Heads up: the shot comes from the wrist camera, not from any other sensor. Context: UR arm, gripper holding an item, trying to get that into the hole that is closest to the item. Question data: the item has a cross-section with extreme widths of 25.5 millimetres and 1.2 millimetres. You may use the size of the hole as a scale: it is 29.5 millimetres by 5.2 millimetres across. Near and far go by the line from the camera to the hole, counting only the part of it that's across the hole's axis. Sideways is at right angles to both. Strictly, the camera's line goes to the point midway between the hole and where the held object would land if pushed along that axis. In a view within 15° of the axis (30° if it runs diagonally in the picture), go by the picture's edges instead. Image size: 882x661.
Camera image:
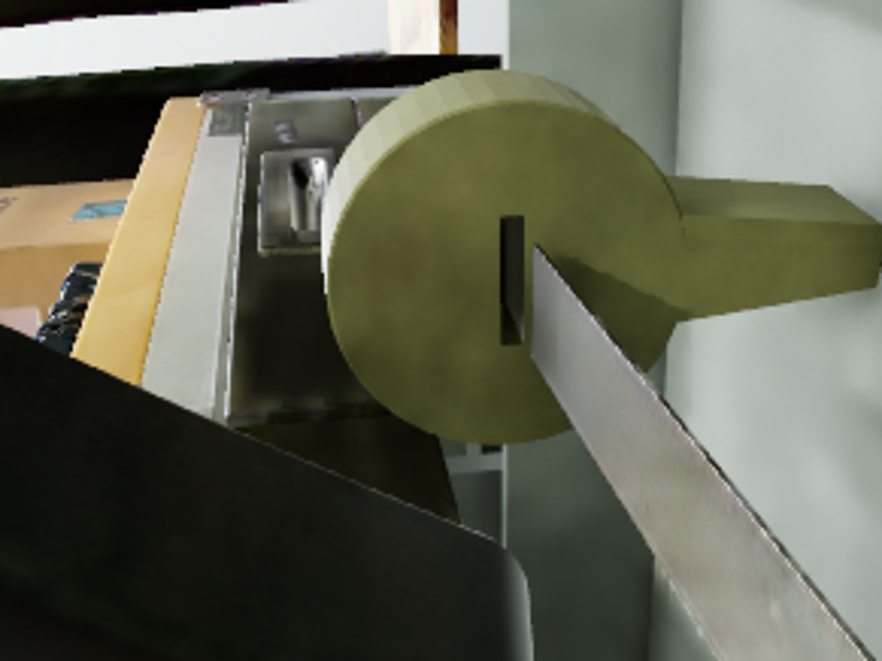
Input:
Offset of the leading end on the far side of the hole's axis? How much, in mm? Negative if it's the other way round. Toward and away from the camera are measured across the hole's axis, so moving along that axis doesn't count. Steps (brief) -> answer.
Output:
Leading end at [534, 300], hole at [512, 281]
Gap along the axis ≈ 3.4 mm
Pushed straight in, it lands at [531, 295]
Its miss has a component of 20.5 px further from the camera
Scale that way ≈ 4.27 px/mm
Offset = 20.5 / 4.27 = 4.8 mm
Answer: 4.8

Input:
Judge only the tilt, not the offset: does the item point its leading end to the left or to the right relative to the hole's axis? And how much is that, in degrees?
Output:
left, 3°

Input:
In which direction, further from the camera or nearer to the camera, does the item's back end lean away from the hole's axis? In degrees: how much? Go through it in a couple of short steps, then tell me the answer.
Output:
Leading end at [534, 300]
50 mm back along its center line: [600, 394]
If it were straight, that would be at [588, 404]
The difference has a component of 3.9 px nearer to the camera
At about 4.91 px/mm, that's 3.9 / 4.91 = 0.8 mm
Its back end leans asin(0.8 / 50) = 1° that way, so its leading end points further from the camera
Answer: nearer, 1°

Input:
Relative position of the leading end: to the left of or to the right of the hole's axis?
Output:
right

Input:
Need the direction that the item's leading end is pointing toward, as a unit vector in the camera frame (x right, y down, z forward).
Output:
[-0.23, -0.32, 0.92]

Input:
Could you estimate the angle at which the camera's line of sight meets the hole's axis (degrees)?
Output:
23°

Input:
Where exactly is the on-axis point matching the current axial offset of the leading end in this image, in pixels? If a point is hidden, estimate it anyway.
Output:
[515, 287]
